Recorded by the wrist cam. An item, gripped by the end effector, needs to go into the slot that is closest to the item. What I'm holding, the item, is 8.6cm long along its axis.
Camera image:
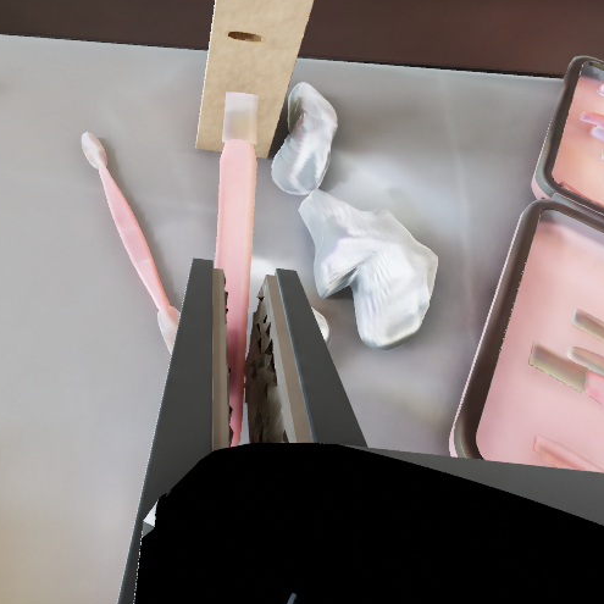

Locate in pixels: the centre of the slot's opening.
[245, 36]

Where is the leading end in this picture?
[242, 94]

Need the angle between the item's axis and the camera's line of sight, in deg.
53°

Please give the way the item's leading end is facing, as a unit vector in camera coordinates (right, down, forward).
[0.06, -0.93, 0.37]

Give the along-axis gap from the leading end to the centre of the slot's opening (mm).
21.6 mm

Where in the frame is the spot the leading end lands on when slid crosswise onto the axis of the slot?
[242, 84]

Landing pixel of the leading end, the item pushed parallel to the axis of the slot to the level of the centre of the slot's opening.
[244, 46]

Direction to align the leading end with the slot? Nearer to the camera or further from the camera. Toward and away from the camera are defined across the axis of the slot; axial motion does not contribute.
Nearer

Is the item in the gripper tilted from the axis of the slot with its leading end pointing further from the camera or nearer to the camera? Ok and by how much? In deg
Nearer, 15°

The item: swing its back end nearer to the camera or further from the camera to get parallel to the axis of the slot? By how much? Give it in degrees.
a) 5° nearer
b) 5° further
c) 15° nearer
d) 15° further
c

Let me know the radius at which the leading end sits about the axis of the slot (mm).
3.1 mm
